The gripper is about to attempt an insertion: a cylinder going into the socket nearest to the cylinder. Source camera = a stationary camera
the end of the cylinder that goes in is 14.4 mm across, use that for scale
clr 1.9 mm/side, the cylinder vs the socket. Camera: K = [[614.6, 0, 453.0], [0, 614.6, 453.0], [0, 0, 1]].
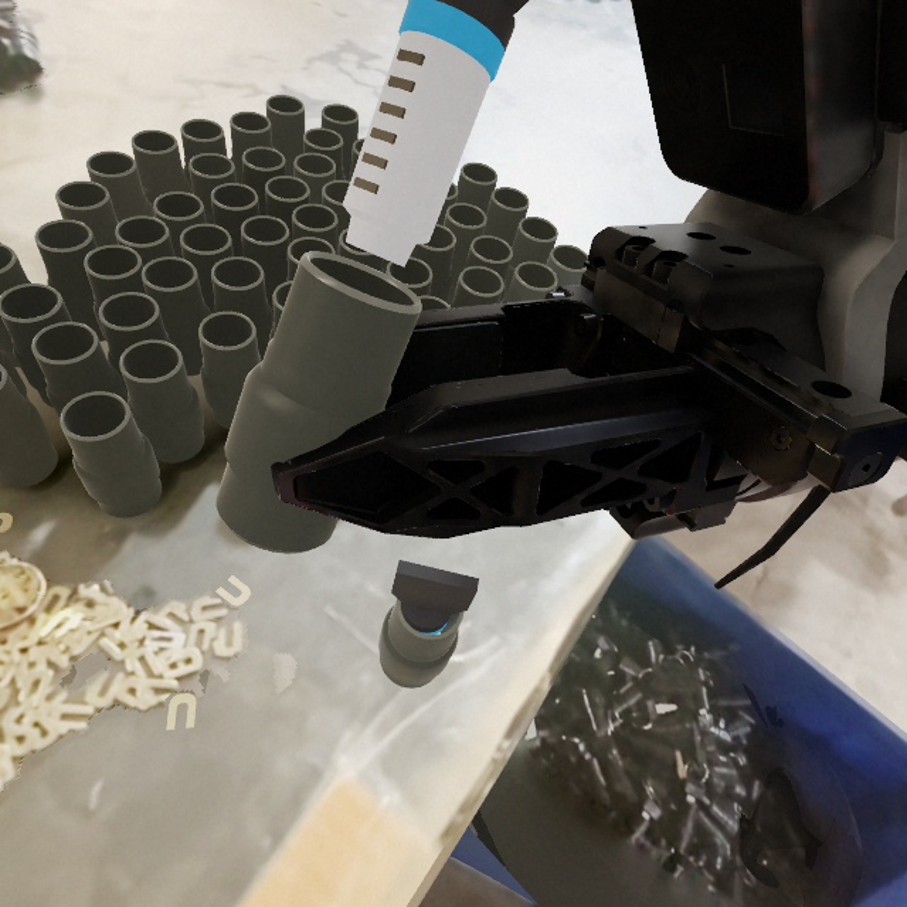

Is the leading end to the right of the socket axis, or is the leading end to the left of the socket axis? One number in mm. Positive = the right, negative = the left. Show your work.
Leading end at [375, 254], socket at [364, 278]
Gap along the axis ≈ 4.2 mm
Pushed straight in, it lands at [366, 279]
Its miss has a component of 1.4 px to the right
Scale that way ≈ 6.27 px/mm
Offset = 1.4 / 6.27 = 0.2 mm
Final answer: 0.2

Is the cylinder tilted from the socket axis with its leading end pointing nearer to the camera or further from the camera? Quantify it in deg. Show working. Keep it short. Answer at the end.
If it were straight, the cylinder would be seen about 80° from end-on
It's seen about 89° from end-on
Its back end leans 89 - 80 = 9° further from the camera, so its leading end points nearer to the camera
Final answer: Nearer, 9 degrees

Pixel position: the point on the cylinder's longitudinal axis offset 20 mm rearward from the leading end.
[421, 127]

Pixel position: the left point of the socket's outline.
[310, 255]

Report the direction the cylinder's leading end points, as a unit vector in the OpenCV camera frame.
[-0.38, 0.89, 0.25]

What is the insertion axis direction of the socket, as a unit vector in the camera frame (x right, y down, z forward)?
[-0.40, 0.82, 0.40]
